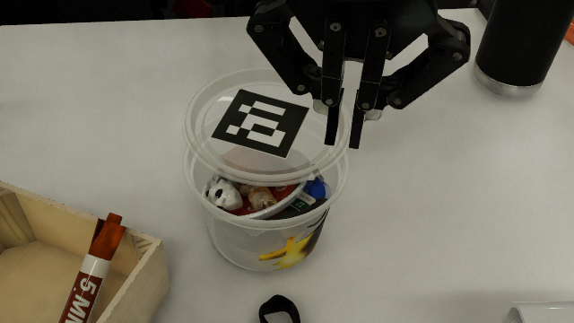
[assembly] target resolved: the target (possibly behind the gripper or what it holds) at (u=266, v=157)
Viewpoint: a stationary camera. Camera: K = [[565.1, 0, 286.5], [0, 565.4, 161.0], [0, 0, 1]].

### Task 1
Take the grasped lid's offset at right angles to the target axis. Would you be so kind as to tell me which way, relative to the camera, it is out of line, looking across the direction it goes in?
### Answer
Away from the camera

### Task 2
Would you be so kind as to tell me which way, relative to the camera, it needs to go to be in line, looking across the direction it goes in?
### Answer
Toward the camera

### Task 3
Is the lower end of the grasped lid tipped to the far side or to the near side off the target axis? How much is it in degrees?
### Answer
far side, 1°
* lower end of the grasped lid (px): (267, 127)
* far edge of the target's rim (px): (268, 106)
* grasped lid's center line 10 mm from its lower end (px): (268, 117)
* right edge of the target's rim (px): (345, 160)
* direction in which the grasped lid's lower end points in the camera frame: [-0.06, 0.68, 0.73]
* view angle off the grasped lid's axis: 46°
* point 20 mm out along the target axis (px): (267, 137)
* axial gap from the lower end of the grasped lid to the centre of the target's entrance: 7.1 mm
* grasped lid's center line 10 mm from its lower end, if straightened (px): (267, 117)
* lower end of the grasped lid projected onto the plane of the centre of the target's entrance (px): (267, 134)
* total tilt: 1°
